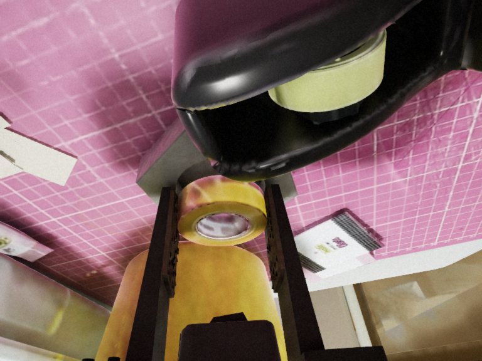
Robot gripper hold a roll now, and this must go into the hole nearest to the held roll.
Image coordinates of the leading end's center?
(221, 200)
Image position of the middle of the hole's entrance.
(221, 189)
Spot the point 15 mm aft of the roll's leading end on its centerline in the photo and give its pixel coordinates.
(222, 225)
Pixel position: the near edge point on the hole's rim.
(219, 158)
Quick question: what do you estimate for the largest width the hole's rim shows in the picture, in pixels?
89 px
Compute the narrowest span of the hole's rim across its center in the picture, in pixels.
57 px
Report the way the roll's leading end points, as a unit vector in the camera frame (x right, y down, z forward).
[-0.07, -0.80, 0.59]
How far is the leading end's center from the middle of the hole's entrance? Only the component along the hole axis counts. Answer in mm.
5.3 mm
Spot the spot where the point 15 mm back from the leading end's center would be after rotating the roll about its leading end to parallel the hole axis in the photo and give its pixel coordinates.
(222, 224)
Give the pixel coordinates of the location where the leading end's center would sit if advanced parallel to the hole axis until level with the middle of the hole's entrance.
(221, 192)
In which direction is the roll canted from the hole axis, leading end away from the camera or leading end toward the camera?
Toward
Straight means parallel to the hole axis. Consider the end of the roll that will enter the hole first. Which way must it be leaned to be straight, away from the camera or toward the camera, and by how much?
Away from the camera, 5°
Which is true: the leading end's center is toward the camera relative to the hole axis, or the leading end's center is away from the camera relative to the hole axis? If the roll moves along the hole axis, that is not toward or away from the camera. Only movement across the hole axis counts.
Away
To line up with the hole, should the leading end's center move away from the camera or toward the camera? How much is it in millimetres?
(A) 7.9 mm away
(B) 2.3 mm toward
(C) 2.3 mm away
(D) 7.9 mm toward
B
